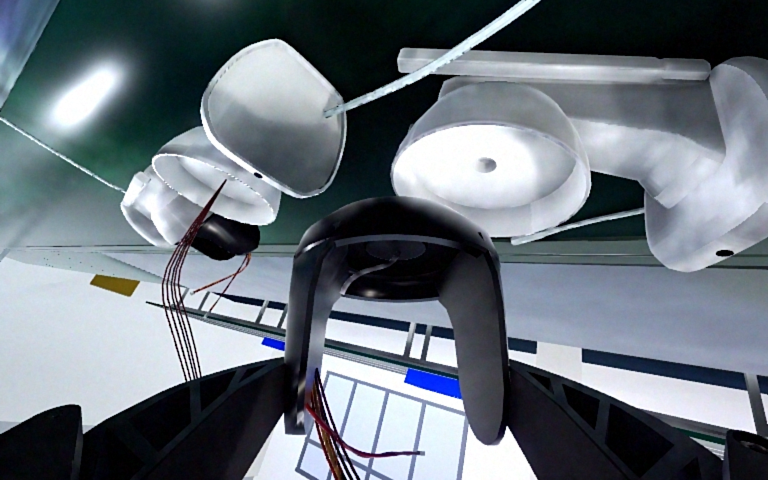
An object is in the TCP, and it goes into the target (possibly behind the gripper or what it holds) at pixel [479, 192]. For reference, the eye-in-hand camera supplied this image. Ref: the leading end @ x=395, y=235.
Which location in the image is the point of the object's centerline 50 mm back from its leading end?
x=394, y=350
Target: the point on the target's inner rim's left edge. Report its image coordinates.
x=393, y=176
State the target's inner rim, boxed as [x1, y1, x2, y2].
[394, 122, 583, 237]
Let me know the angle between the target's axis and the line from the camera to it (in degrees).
53°
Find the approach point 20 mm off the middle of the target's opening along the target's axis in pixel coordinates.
x=474, y=227
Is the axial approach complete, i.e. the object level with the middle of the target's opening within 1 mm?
no
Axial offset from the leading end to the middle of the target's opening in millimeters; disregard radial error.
32.6 mm
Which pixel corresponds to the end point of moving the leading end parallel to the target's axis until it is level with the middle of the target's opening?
x=411, y=179
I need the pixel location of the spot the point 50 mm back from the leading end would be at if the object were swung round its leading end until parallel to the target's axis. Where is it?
x=364, y=345
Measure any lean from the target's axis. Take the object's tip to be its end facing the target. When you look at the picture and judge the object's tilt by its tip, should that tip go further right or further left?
The tip should go further right.
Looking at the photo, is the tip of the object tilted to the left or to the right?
To the left.
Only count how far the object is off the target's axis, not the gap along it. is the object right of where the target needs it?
no
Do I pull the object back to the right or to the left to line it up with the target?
right
